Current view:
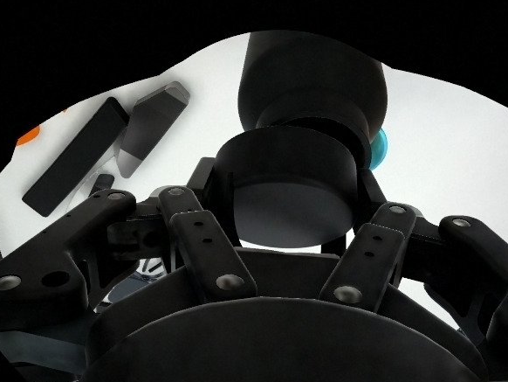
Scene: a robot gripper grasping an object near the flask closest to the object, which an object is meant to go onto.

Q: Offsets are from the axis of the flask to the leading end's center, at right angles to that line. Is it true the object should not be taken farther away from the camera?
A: No

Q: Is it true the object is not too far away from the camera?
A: Yes

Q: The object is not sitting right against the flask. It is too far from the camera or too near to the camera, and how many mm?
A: Too near to the camera, by 1.0 mm.

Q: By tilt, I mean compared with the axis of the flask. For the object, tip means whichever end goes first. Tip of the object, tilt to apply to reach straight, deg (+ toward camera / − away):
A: -13°

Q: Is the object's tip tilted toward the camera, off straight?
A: Yes.

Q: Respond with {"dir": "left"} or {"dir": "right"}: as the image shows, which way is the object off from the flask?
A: {"dir": "left"}

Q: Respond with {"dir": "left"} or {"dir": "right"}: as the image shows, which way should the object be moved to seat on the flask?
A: {"dir": "right"}

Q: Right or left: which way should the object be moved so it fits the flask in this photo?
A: right
